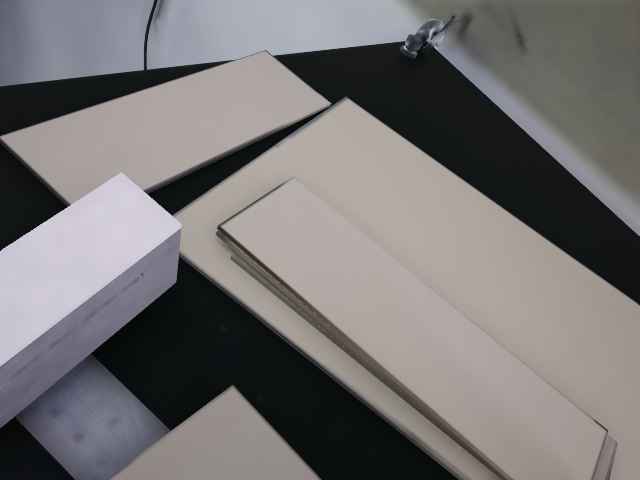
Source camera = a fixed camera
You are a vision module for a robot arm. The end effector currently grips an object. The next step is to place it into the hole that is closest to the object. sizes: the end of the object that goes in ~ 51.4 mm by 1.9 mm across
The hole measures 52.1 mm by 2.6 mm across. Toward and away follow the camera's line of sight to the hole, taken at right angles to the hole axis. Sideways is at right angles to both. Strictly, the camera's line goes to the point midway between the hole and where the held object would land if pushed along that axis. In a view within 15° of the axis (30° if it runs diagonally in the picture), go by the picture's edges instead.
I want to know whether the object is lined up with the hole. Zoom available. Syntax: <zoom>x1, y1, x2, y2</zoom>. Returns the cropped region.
<zoom>0, 150, 330, 480</zoom>
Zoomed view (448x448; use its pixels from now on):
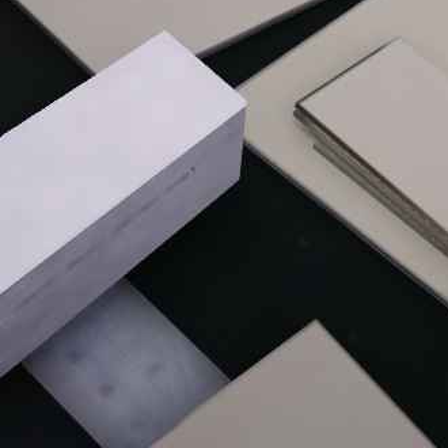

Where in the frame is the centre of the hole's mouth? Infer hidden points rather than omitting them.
(89, 252)

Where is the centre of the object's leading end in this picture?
(212, 396)

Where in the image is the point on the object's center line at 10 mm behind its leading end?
(248, 438)

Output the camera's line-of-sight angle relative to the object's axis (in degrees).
75

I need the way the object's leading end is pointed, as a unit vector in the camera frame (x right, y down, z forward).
[-0.71, -0.64, 0.30]

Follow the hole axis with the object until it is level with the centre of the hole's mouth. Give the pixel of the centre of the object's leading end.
(78, 266)

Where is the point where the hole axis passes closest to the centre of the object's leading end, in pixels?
(224, 382)

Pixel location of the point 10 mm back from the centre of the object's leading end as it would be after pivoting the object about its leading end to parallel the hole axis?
(252, 434)

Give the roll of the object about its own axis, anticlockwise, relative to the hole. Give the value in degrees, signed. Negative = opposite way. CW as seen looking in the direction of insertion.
-13

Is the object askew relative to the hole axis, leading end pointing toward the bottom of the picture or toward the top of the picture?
Up

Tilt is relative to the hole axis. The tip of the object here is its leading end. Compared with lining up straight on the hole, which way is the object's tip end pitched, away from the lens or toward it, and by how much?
Away from the lens, 6°

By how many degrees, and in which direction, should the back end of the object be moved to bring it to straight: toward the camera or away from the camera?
6°, away from the camera

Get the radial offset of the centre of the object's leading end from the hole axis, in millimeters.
3.5
